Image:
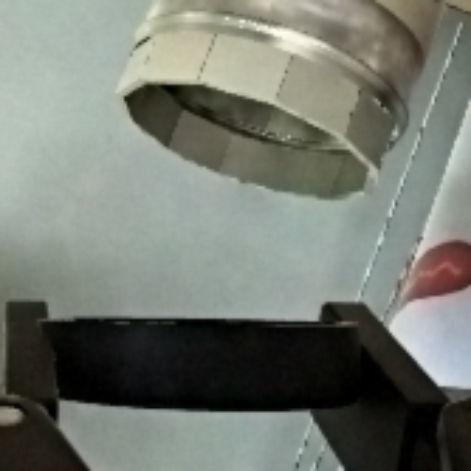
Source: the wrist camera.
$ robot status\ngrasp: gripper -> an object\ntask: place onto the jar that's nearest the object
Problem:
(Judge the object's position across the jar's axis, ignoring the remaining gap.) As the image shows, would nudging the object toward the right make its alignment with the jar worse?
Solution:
Yes
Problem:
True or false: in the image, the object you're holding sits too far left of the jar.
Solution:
False
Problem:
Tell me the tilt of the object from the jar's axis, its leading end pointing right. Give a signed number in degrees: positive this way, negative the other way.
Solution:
-21
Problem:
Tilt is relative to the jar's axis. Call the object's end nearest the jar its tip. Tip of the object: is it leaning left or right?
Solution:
Left.
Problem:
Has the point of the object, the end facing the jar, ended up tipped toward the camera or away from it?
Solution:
Toward the camera
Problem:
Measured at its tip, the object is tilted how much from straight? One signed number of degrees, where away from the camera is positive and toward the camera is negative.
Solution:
-9°
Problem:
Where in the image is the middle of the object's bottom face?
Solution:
(193, 320)
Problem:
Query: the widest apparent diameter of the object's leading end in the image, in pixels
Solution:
323 px
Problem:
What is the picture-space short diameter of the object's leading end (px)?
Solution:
5 px
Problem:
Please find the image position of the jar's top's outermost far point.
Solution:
(229, 179)
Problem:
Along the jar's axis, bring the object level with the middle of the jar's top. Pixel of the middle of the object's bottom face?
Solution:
(258, 152)
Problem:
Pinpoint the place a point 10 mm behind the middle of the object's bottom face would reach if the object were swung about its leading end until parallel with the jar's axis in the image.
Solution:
(171, 378)
